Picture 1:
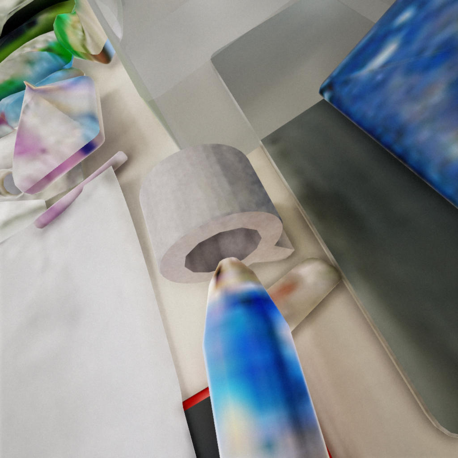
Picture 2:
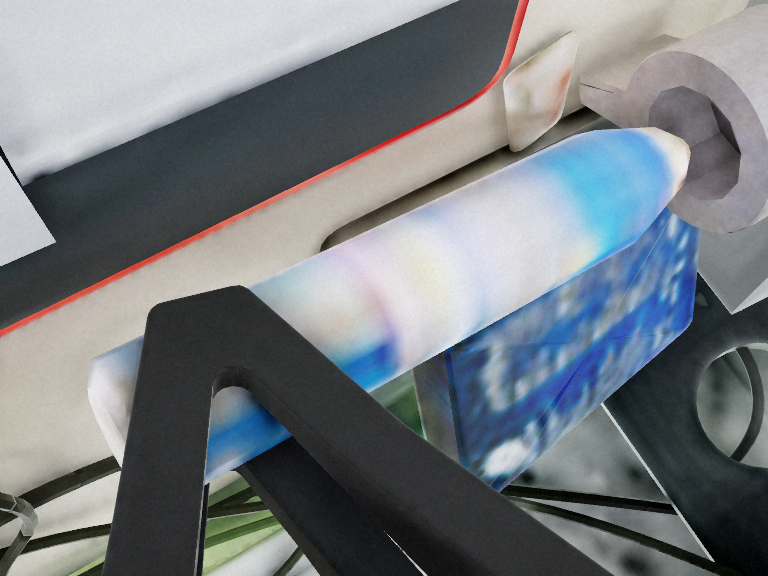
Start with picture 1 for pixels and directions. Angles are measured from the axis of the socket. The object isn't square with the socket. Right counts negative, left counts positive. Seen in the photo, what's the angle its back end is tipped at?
8°
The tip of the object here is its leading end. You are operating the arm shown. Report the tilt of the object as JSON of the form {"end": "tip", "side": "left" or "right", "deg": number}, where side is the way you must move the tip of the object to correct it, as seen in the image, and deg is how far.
{"end": "tip", "side": "left", "deg": 8}
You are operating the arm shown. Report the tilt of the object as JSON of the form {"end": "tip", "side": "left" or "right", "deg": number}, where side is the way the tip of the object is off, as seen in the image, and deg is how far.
{"end": "tip", "side": "right", "deg": 8}
